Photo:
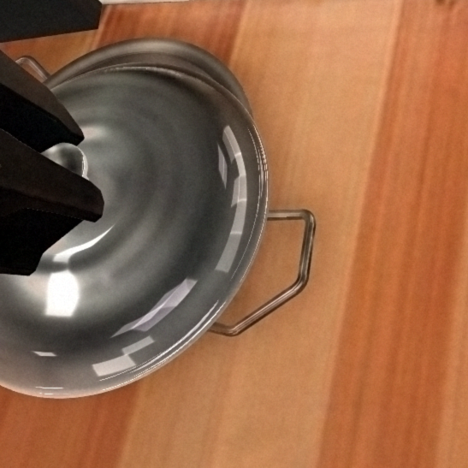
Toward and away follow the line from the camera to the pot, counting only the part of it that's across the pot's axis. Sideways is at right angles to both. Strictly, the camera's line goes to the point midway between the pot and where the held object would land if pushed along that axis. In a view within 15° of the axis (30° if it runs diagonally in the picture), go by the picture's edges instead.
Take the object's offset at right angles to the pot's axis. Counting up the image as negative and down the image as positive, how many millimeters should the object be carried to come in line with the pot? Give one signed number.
-8 mm
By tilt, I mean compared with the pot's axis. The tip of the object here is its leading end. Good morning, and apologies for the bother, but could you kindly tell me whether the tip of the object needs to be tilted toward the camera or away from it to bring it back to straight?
Toward
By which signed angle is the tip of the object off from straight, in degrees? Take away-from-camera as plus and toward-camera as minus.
+3°
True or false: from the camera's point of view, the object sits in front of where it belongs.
True
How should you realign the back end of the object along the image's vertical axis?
Tilt it down
